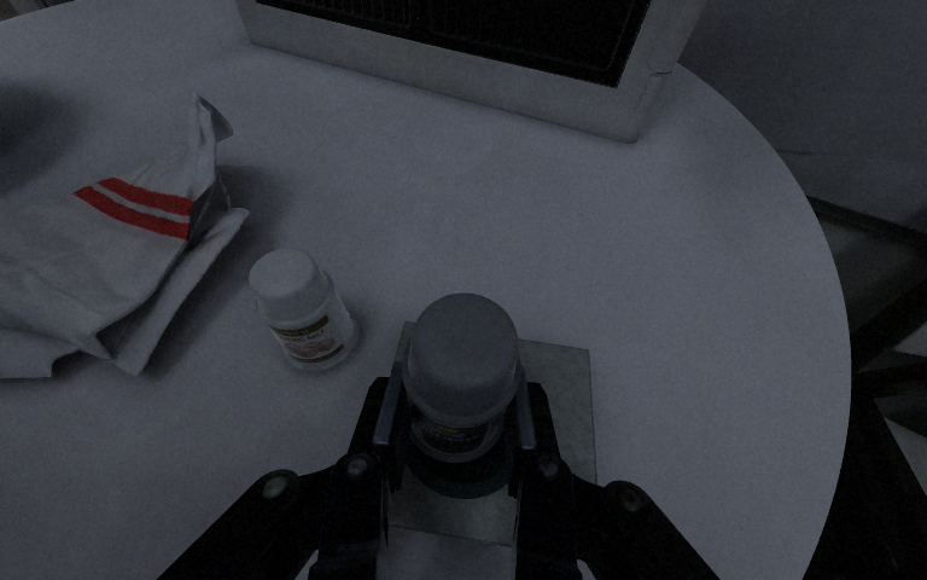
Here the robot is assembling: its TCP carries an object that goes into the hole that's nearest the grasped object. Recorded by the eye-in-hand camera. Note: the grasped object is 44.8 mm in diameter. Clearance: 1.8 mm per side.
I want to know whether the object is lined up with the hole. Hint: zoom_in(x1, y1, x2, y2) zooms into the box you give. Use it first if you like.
zoom_in(330, 280, 600, 550)
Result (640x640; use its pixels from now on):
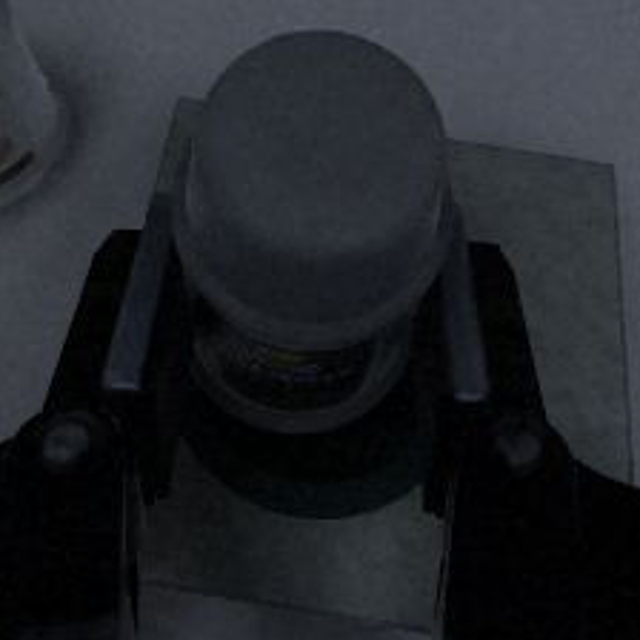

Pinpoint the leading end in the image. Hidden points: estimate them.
(297,298)

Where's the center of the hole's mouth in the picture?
(320,333)

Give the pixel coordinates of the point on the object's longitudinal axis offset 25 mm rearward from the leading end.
(304,253)

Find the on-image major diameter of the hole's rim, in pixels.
276

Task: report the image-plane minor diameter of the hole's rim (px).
261

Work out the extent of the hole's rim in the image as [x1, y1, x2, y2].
[188, 208, 451, 482]

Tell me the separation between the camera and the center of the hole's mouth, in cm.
16.6 cm

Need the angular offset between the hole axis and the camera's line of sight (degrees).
15

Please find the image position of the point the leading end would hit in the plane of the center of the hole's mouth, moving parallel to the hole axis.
(296,307)

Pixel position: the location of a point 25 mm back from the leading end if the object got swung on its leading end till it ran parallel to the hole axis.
(303,251)

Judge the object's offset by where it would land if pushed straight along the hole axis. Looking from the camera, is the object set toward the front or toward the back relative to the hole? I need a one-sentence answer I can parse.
It is set toward the back.

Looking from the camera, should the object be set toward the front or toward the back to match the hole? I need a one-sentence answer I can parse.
It should be set toward the front.

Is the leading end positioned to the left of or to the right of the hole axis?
left

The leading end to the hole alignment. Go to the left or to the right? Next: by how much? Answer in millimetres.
5 mm right
